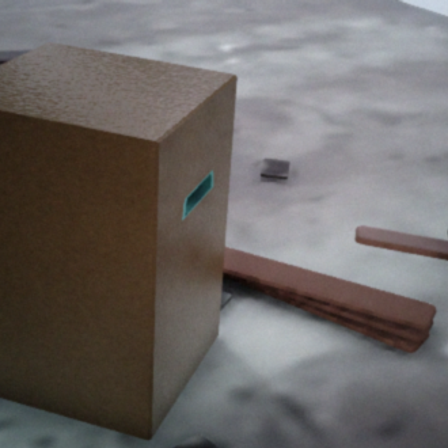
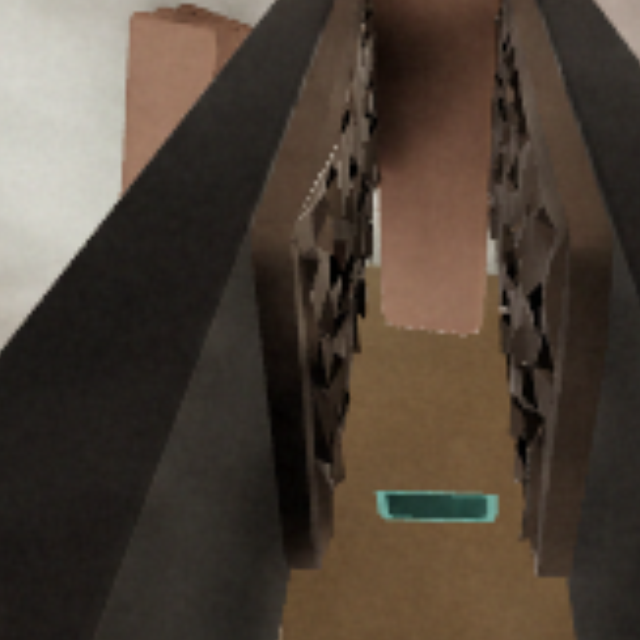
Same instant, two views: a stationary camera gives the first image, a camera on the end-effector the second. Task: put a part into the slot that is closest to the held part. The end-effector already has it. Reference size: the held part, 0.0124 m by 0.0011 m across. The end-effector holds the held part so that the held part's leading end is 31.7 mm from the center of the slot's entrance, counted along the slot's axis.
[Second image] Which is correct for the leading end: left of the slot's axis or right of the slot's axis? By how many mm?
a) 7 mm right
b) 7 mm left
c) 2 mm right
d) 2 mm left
b
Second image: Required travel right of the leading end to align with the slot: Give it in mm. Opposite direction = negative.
+7
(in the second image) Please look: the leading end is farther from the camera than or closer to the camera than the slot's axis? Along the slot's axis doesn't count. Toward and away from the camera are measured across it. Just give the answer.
Farther
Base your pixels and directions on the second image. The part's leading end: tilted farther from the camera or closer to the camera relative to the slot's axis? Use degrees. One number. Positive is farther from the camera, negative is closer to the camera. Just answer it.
0
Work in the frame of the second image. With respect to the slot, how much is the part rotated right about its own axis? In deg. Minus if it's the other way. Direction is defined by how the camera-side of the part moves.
-13
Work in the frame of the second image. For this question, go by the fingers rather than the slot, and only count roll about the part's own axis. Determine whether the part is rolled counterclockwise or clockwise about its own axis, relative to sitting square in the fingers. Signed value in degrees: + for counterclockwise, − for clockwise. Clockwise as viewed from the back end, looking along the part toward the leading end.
-8
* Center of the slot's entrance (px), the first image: x=198, y=193
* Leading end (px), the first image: x=355, y=232
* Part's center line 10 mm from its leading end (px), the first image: x=405, y=241
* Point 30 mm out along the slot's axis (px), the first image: x=344, y=224
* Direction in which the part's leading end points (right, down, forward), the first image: [-0.98, -0.19, 0.08]
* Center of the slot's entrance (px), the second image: x=437, y=506
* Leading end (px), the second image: x=431, y=330
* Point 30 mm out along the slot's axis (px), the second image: x=478, y=370
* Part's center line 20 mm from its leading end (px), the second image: x=432, y=200
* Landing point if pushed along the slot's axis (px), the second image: x=396, y=477
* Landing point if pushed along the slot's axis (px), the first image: x=207, y=200
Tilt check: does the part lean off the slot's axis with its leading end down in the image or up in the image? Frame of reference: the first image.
Down
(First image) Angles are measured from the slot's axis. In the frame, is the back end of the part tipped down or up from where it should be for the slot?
up
